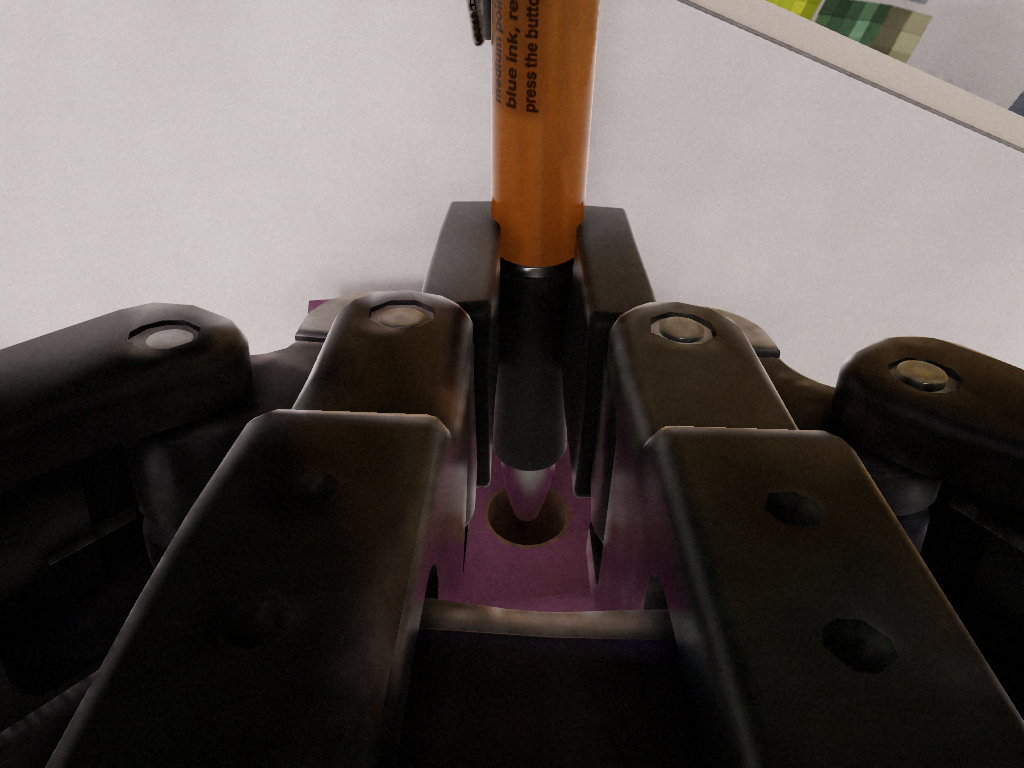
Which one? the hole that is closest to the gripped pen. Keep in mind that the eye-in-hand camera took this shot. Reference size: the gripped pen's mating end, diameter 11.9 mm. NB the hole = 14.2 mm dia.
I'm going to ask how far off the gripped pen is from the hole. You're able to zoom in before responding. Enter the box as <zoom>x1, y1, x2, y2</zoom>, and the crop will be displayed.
<zoom>330, 230, 710, 610</zoom>
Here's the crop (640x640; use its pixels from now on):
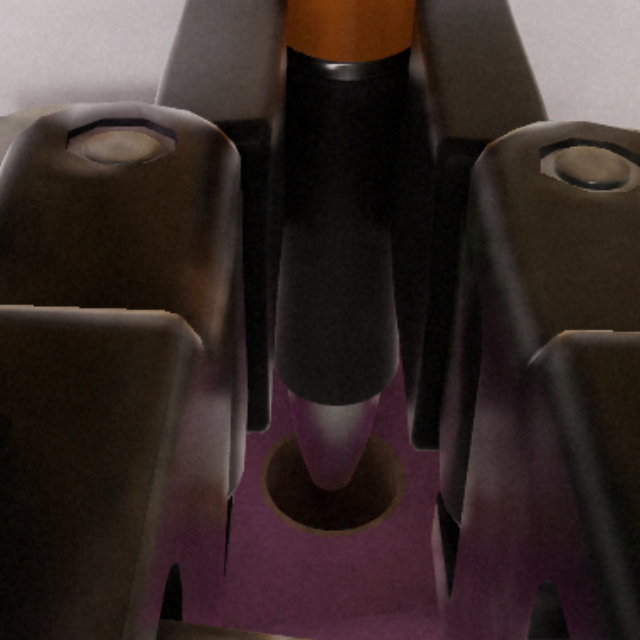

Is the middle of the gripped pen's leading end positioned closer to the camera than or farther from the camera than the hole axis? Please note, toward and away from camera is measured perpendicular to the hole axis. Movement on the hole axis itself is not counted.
closer

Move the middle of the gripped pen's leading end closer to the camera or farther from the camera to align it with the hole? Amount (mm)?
4 mm farther

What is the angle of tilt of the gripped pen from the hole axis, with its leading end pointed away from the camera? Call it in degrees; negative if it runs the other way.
0

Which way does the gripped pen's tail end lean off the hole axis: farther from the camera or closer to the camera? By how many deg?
0°

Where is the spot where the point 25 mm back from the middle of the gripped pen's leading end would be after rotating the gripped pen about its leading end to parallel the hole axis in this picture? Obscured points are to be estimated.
(337, 297)

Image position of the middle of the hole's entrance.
(332, 477)

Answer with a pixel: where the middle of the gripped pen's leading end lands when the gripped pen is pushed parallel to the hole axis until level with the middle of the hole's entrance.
(329, 505)

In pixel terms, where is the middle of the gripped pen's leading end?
(330, 478)

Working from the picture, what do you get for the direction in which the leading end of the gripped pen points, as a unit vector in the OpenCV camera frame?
[-0.01, 0.76, 0.65]

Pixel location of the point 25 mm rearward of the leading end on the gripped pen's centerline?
(337, 298)
